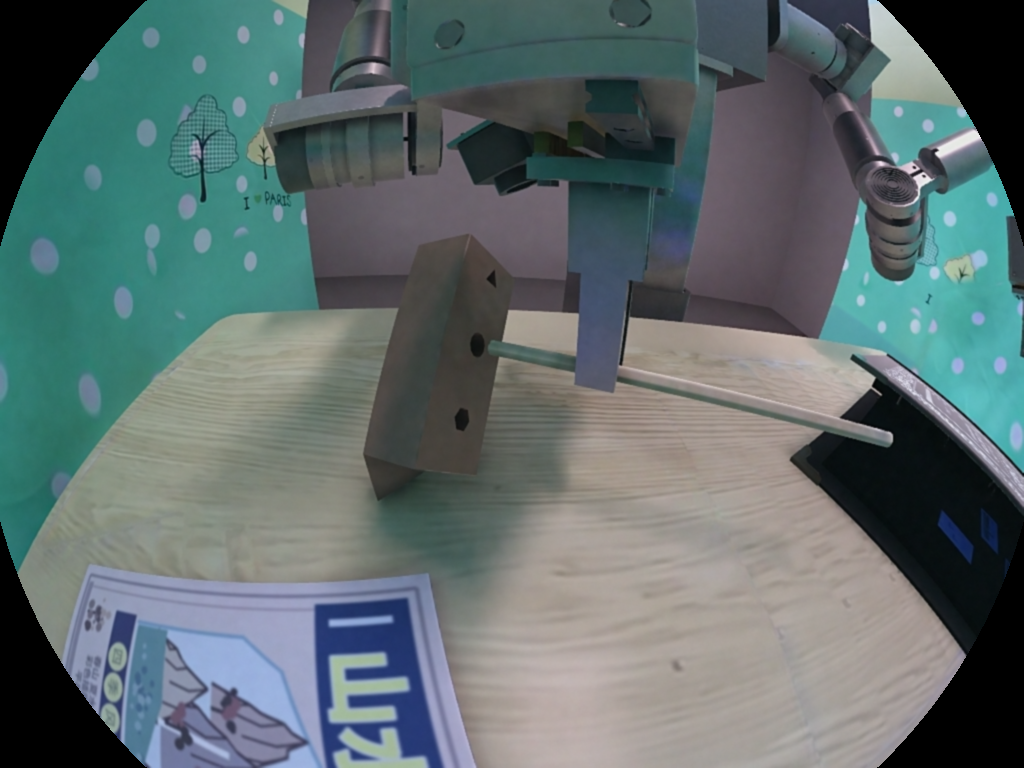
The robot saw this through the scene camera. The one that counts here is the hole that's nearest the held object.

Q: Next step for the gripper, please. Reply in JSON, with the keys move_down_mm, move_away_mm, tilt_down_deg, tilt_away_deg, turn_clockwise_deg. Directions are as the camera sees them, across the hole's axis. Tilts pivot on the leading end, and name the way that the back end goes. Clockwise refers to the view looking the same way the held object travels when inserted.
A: {"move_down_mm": -1.0, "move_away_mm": 1.7, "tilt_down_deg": -10, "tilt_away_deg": -8, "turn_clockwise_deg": 0}
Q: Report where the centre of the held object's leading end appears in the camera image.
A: (490,347)
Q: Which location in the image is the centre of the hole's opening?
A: (477,345)
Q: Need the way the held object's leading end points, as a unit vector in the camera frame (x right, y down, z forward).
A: [-0.91, -0.21, 0.34]
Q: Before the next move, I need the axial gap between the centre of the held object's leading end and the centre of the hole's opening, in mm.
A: 8
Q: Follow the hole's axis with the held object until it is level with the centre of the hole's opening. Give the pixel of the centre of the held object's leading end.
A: (475,347)
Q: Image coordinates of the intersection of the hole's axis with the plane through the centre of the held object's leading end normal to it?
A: (492,345)
